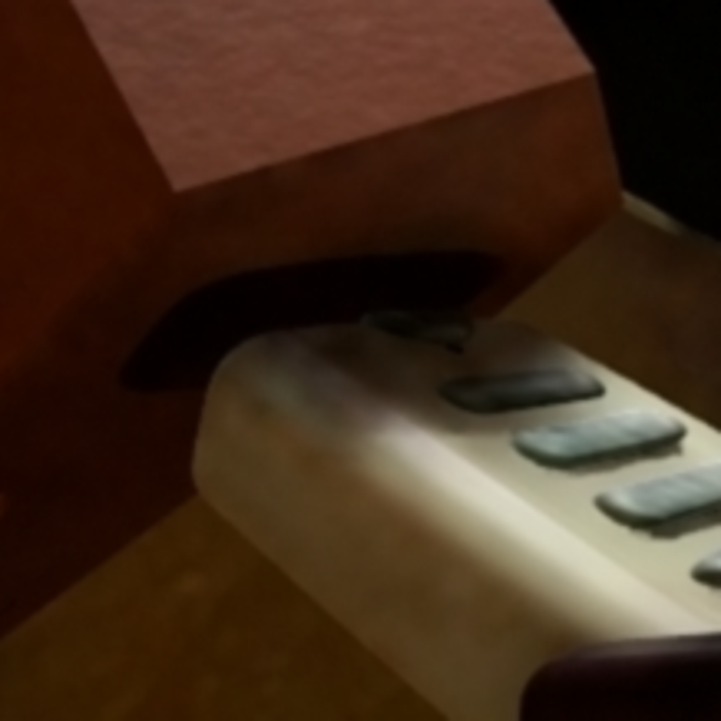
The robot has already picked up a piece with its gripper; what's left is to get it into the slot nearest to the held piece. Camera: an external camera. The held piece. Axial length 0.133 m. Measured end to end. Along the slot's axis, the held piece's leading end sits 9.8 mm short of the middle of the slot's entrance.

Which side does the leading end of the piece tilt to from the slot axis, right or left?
left

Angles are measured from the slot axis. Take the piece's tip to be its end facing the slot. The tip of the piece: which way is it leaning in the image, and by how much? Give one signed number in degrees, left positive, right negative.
19°

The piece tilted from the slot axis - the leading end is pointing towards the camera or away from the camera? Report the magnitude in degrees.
22 deg away
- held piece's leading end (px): (370, 395)
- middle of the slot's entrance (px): (333, 317)
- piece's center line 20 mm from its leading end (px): (499, 486)
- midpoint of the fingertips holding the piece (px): (699, 694)
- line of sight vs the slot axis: 70 deg
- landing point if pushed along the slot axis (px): (329, 321)
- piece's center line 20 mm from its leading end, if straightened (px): (459, 552)
